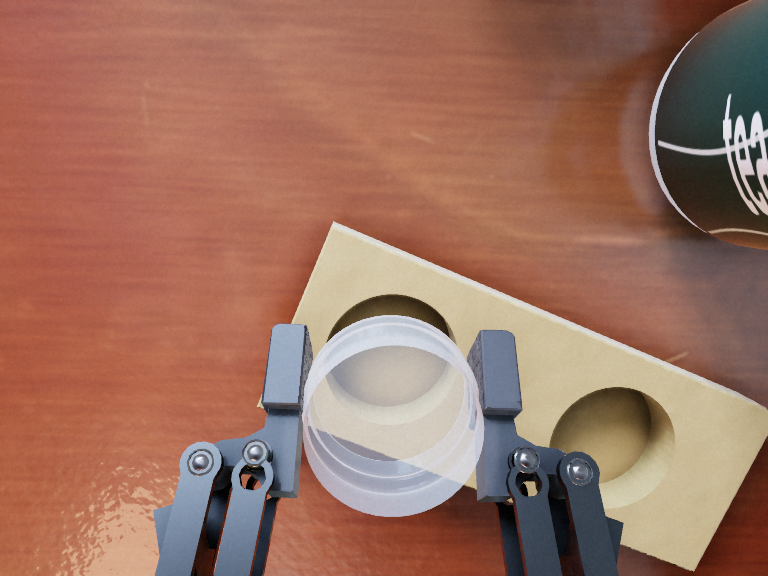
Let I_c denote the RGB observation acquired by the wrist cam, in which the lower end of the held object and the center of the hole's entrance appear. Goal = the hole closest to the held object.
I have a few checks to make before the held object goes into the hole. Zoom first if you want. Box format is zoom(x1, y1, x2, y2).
zoom(250, 210, 600, 560)
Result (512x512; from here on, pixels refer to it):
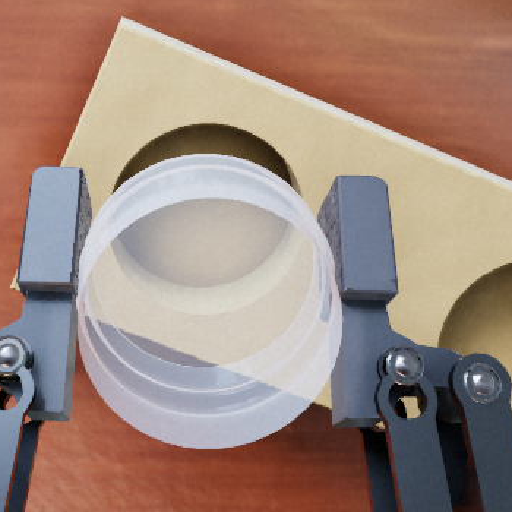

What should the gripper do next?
Shift the held object 2 mm right and 3 mm away from the camera. Then guide it straight in.

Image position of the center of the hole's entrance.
[206, 220]

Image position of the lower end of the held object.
[203, 263]

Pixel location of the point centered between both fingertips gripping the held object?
[207, 214]

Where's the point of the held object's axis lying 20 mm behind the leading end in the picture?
[209, 313]

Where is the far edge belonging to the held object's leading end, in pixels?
[226, 365]

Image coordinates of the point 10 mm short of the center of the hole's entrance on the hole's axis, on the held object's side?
[210, 236]

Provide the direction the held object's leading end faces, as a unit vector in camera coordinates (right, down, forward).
[-0.03, -0.17, 0.99]

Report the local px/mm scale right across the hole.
5.2

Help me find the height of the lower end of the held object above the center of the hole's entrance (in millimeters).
33 mm

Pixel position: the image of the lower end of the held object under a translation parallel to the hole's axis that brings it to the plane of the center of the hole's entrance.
[192, 205]

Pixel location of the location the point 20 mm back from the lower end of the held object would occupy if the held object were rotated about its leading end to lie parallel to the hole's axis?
[213, 312]
